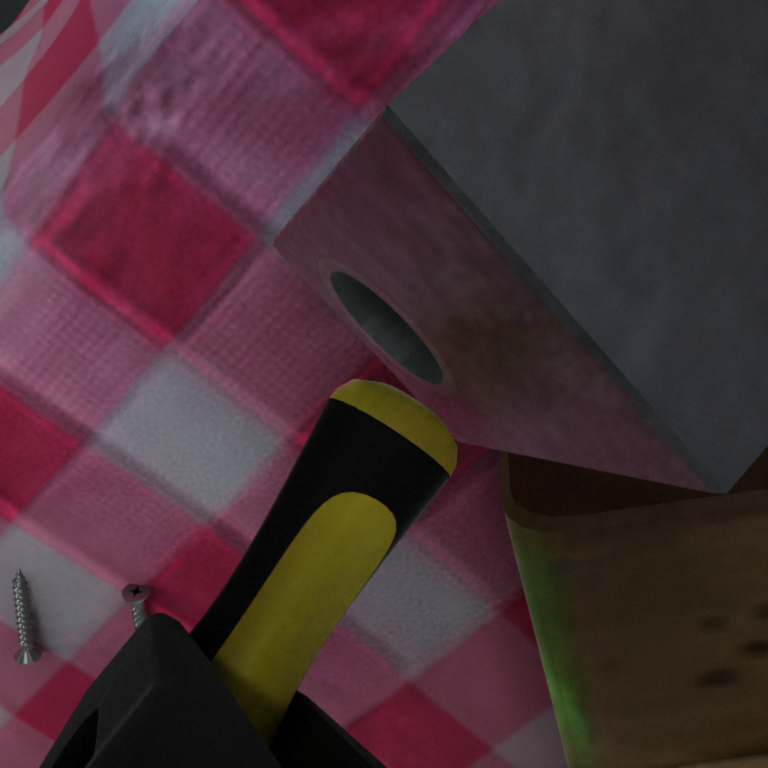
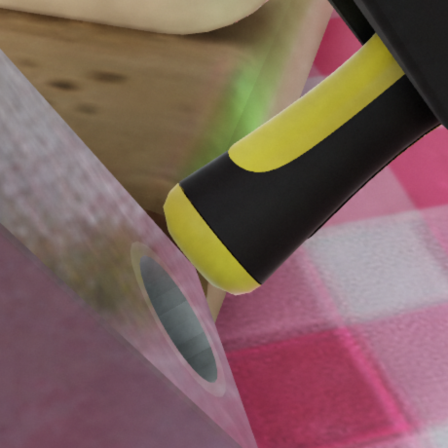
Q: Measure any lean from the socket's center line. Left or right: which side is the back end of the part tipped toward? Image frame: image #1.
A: Right

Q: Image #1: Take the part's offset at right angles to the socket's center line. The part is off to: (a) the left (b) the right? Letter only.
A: b

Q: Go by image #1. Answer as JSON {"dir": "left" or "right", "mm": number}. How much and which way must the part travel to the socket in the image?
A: {"dir": "left", "mm": 9.0}

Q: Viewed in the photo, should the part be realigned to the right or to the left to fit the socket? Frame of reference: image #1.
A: Left

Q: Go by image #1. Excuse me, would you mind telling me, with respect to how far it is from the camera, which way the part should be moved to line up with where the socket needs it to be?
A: Nearer the camera
